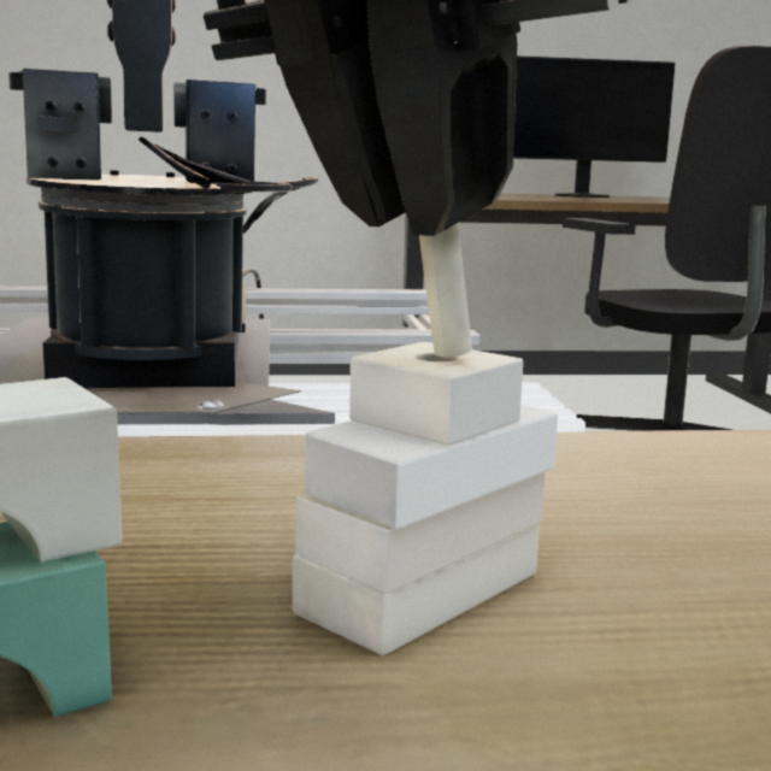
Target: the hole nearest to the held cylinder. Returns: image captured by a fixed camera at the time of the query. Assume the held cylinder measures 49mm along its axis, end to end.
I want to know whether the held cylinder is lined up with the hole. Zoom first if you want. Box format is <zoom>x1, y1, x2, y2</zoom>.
<zoom>380, 220, 560, 400</zoom>
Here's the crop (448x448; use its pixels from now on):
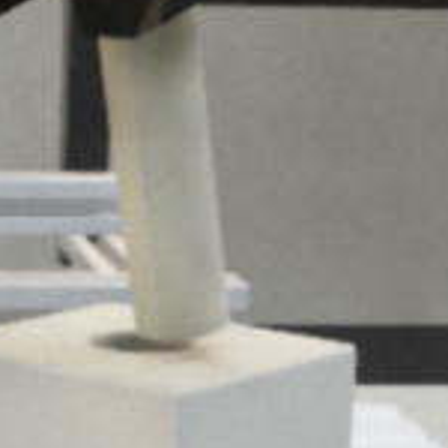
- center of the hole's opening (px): (140, 341)
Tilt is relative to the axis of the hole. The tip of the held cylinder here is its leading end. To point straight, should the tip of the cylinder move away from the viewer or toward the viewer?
toward
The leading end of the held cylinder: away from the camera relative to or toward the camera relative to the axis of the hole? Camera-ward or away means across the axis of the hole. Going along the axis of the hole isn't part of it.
toward
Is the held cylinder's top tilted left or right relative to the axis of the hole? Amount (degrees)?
left, 8.7°
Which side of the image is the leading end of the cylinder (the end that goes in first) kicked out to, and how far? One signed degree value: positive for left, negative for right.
-8.7°
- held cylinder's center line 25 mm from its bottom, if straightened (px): (193, 50)
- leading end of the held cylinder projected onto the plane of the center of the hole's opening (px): (181, 349)
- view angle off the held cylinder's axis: 70.2°
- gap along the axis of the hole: 2.4 mm
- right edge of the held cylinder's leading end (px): (229, 319)
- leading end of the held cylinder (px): (182, 324)
